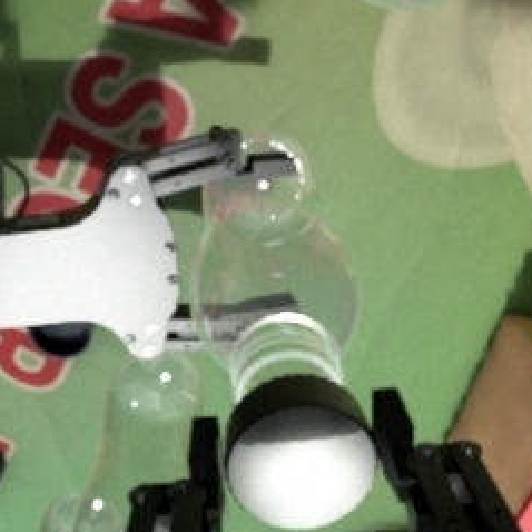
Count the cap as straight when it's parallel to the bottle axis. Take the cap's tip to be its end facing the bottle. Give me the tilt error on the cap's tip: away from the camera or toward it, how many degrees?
Away from the camera, 8°

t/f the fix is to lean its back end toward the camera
false

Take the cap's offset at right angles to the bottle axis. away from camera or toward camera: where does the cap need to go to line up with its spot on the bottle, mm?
away from camera, 1.7 mm

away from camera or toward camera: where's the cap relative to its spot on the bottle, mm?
toward camera, 1.7 mm
